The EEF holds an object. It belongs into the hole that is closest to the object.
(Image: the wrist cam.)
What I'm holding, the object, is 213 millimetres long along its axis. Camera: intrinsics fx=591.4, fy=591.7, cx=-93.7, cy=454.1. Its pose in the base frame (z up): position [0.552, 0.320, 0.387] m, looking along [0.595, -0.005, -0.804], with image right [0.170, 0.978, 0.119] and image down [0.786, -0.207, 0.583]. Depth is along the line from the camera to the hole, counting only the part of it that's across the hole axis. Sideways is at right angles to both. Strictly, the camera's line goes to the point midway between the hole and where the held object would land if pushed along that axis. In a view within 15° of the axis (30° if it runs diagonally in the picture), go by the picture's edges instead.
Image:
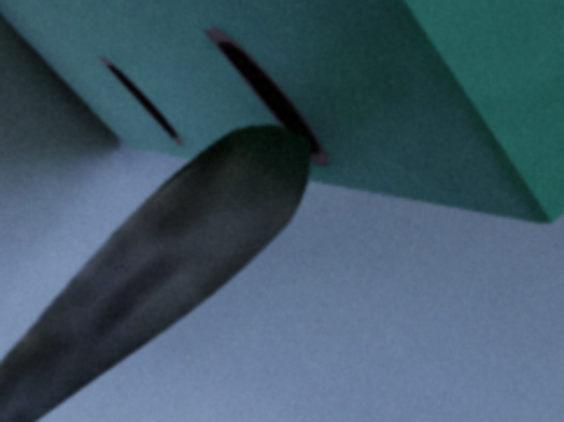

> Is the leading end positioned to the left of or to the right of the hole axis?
right
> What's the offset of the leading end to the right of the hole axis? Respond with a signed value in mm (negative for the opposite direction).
8.0
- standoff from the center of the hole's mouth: 2.1 mm
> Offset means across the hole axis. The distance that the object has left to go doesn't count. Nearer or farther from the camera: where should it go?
farther
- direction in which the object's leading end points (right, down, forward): [0.71, -0.64, -0.30]
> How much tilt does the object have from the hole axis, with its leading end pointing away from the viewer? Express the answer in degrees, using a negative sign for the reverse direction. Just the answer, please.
6
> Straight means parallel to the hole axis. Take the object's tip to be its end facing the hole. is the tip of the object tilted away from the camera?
yes
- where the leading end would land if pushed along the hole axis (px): [317, 129]
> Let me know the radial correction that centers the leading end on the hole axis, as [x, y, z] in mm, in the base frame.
[-4.1, -3.6, -6.2]
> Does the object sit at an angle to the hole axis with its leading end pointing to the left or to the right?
right
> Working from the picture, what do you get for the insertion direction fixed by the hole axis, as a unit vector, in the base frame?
[-0.66, 0.75, 0.00]
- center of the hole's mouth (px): [275, 100]
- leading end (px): [305, 141]
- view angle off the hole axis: 73°
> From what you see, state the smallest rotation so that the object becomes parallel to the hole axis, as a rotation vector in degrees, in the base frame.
[2, 2, 7]
